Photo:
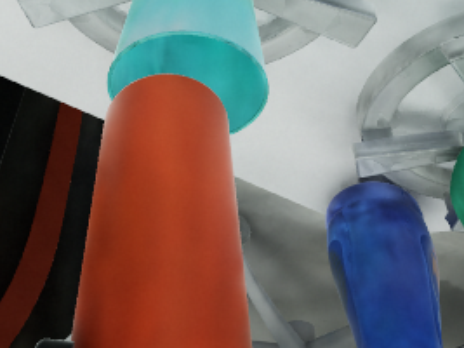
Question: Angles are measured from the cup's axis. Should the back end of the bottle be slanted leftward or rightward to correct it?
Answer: It should be slanted leftward.
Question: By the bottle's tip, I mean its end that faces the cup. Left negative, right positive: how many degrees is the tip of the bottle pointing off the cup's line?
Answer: -5°
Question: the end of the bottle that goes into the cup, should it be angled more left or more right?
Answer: right
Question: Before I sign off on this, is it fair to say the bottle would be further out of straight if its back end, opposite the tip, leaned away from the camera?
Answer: No
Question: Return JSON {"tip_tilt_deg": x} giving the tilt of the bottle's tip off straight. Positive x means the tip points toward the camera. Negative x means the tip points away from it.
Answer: {"tip_tilt_deg": -14}
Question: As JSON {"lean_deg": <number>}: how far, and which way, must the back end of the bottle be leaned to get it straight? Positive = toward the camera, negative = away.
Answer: {"lean_deg": -14}
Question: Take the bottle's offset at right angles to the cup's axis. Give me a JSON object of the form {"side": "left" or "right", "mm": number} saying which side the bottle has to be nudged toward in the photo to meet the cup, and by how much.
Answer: {"side": "right", "mm": 5.2}
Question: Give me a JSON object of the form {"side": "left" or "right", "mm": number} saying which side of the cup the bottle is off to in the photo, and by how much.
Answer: {"side": "left", "mm": 5.2}
